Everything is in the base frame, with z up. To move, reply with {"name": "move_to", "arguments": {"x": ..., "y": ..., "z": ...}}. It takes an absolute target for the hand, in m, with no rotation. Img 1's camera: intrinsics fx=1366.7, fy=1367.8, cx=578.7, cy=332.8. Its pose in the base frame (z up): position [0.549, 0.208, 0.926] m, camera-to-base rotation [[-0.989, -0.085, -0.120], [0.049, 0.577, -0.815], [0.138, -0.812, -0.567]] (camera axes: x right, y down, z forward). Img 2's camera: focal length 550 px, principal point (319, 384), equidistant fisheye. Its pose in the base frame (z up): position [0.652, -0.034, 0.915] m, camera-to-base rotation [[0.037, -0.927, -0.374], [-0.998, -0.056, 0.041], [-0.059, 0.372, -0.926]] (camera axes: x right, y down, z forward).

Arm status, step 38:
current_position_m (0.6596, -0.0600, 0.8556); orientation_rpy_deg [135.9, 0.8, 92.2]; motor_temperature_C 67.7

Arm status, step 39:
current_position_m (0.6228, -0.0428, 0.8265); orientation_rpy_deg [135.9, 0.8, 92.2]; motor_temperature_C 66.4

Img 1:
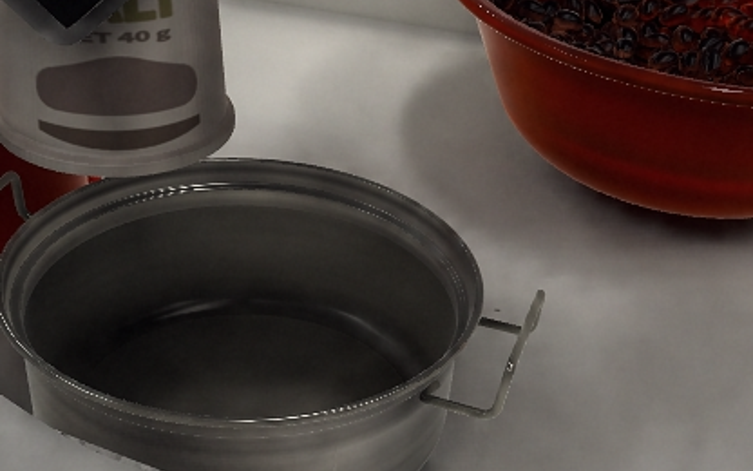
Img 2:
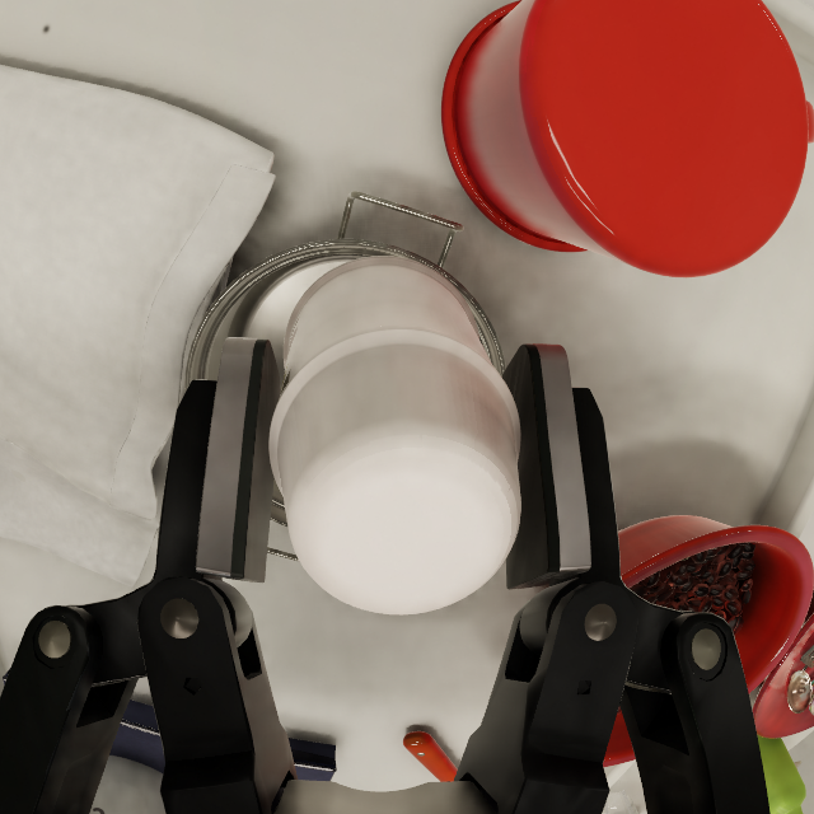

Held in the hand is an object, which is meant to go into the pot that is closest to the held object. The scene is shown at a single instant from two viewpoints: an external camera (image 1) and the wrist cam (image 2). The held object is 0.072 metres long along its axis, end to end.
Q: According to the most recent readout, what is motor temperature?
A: 66.4 C

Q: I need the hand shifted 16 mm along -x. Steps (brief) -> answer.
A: Now at (0.6228, -0.0428, 0.8265)
Move by (-0.0160, 0.0000, 0.0000)
x: 0.6228 - 0.0160 = 0.6068
y: -0.0428 + 0.0000 = -0.0428
z: 0.8265 + 0.0000 = 0.8265
Answer: {"name": "move_to", "arguments": {"x": 0.6068, "y": -0.0428, "z": 0.8265}}

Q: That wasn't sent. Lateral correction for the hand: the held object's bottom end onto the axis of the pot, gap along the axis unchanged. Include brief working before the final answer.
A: Now at (0.6228, -0.0428, 0.8265)
Move by (-0.0268, 0.0075, 0.0000)
x: 0.6228 - 0.0268 = 0.5960
y: -0.0428 + 0.0075 = -0.0353
z: 0.8265 + 0.0000 = 0.8265
Answer: {"name": "move_to", "arguments": {"x": 0.5960, "y": -0.0353, "z": 0.8265}}

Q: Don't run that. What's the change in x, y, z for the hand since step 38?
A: (-0.0368, 0.0172, -0.0291)
